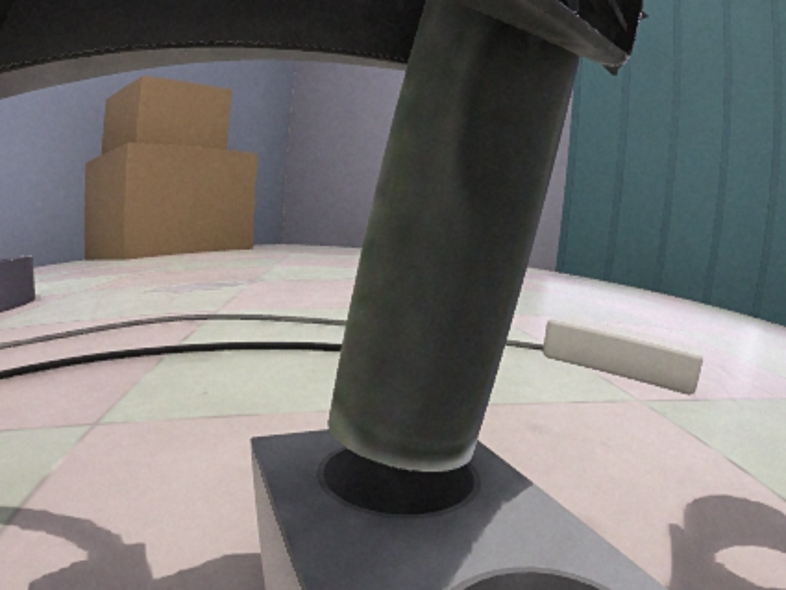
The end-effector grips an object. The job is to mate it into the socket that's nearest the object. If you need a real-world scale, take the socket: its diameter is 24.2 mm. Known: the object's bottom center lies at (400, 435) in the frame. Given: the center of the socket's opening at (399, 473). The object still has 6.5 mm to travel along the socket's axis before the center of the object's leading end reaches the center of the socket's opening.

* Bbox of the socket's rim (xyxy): [323, 441, 474, 514]
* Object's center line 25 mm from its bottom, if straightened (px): (413, 271)
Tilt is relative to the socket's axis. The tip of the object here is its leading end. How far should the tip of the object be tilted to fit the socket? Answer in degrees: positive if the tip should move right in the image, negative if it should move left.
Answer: +9°
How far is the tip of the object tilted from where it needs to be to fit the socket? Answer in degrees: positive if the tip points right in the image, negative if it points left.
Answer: -9°
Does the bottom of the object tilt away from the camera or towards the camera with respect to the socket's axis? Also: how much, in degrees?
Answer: 1° towards
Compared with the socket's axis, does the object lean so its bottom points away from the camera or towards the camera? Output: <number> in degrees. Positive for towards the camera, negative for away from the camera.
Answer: 1
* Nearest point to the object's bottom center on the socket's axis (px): (401, 436)
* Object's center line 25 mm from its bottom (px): (439, 275)
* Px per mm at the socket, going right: 6.2
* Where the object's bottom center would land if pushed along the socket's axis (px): (398, 472)
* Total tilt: 9°
